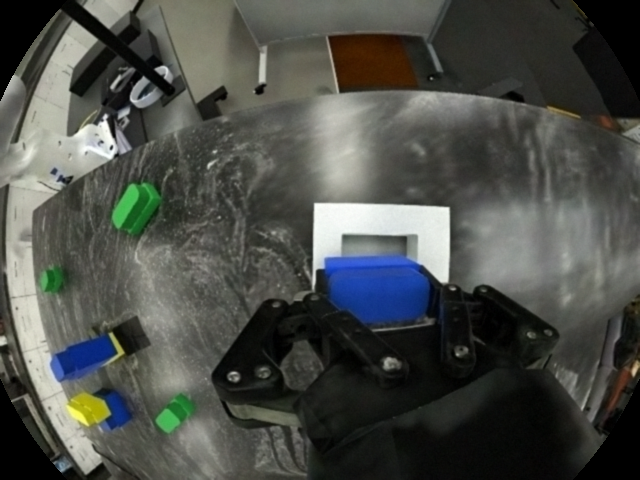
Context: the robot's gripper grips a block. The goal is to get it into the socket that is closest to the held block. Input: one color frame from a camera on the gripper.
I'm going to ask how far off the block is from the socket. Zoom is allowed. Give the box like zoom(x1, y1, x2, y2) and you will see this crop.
zoom(290, 190, 480, 380)
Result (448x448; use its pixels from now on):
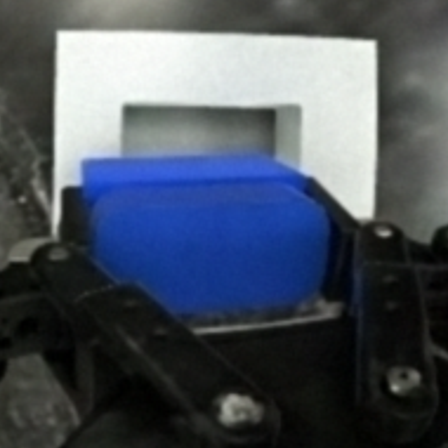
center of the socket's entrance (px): (213, 149)
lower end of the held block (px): (174, 201)
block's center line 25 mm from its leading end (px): (189, 222)
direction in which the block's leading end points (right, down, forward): [0.00, -0.10, 1.00]
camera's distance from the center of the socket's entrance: 19.8 cm
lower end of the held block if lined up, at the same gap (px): (215, 149)
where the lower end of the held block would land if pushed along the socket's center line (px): (173, 200)

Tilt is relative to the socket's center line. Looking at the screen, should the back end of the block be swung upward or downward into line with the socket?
upward

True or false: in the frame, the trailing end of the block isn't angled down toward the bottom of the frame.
False

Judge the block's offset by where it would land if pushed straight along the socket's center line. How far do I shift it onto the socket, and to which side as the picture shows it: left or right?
14 mm to the right

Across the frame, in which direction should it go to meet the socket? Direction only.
right

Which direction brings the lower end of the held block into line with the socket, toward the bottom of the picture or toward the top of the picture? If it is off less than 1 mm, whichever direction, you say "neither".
up

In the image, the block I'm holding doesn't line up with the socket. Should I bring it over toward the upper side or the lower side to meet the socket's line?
upper

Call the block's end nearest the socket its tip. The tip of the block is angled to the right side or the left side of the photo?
It is angled to the left side.

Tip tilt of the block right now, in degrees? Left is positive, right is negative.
+5.0°
